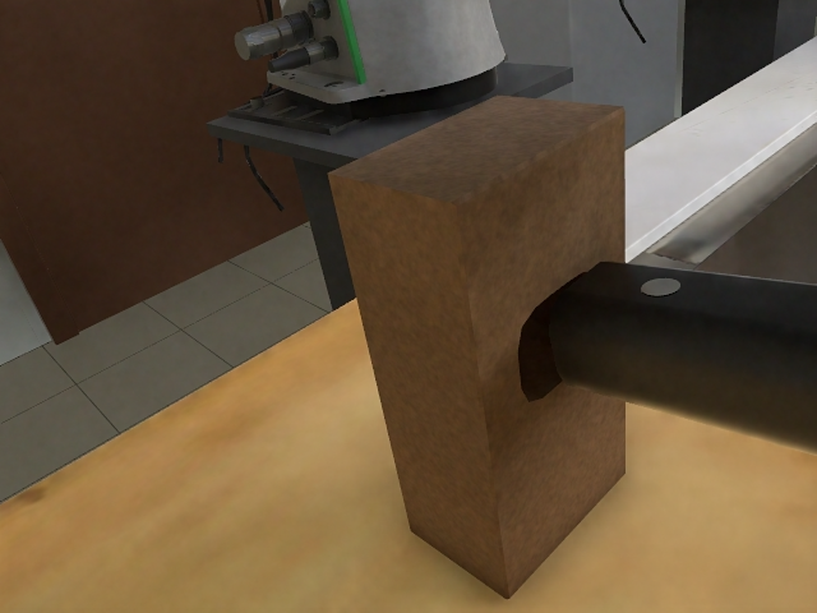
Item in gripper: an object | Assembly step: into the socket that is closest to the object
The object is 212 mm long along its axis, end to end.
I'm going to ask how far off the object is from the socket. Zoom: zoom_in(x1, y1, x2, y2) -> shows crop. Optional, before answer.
zoom_in(477, 160, 817, 500)
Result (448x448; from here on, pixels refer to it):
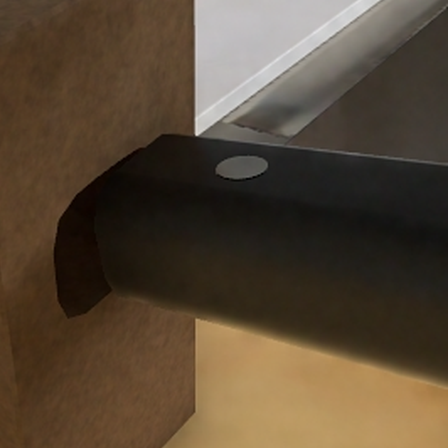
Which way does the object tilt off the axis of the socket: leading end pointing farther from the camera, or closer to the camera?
Farther
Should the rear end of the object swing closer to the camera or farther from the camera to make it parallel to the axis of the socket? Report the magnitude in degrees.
Farther, 6°
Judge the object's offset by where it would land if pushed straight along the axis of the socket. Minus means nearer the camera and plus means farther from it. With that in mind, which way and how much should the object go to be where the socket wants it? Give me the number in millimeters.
-4.5 mm
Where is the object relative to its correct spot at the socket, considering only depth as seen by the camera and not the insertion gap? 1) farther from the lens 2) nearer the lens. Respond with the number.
1
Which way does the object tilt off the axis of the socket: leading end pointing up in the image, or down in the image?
Down
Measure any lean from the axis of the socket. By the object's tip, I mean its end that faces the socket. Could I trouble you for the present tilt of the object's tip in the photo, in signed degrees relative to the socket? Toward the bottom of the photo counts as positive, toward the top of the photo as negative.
+7°
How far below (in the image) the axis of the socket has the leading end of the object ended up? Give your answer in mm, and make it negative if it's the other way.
-4.3
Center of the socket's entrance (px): (112, 230)
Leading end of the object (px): (144, 211)
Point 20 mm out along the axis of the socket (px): (232, 273)
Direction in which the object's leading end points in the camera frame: [-0.65, -0.14, 0.75]
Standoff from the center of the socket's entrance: 1.5 mm
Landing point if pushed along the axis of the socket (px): (135, 209)
